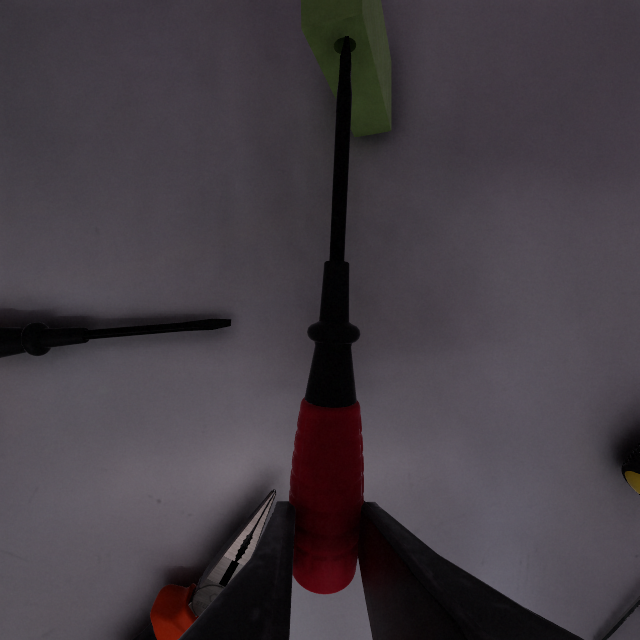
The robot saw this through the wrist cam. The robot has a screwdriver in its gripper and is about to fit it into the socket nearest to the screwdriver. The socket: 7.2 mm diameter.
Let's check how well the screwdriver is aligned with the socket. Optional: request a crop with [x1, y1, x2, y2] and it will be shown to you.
[260, 0, 430, 170]
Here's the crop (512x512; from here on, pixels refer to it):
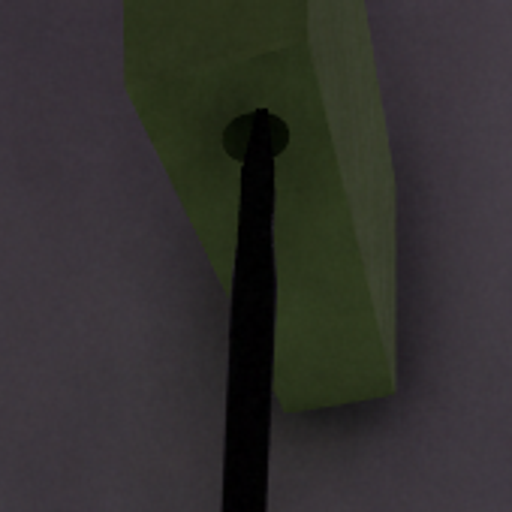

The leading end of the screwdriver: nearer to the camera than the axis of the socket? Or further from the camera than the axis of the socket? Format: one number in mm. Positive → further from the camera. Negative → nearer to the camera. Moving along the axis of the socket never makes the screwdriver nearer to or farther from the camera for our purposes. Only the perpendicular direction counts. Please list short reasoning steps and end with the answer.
Leading end at (261,112), socket at (255,138)
Gap along the axis ≈ 2.5 mm
Pushed straight in, it lands at (261,85)
Its miss has a component of 52.4 px nearer to the camera
Scale that way ≈ 7.68 px/mm
Offset = 52.4 / 7.68 = 6.8 mm
Answer: -6.8

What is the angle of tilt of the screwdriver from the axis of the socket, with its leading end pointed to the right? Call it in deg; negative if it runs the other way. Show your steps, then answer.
Leading end at (261,112)
30 mm back along its center line: (247,427)
If it were straight, that would be at (264,430)
The difference has a component of 17.0 px to the left
At about 10.05 px/mm, that's 17.0 / 10.05 = 1.7 mm
Its back end leans asin(1.7 / 30) = 3° that way, so its leading end points to the right
Answer: 3

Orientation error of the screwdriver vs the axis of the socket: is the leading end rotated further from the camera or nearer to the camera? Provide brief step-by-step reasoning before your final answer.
Leading end at (261,112)
30 mm back along its center line: (247,427)
If it were straight, that would be at (264,430)
The difference has a component of 4.2 px nearer to the camera
At about 4.6 px/mm, that's 4.2 / 4.6 = 0.9 mm
Its back end leans asin(0.9 / 30) = 2° that way, so its leading end points further from the camera
Answer: Further
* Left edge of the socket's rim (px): (221,141)
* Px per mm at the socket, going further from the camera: 7.2
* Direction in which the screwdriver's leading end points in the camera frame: [0.04, -1.00, -0.05]
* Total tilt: 4°
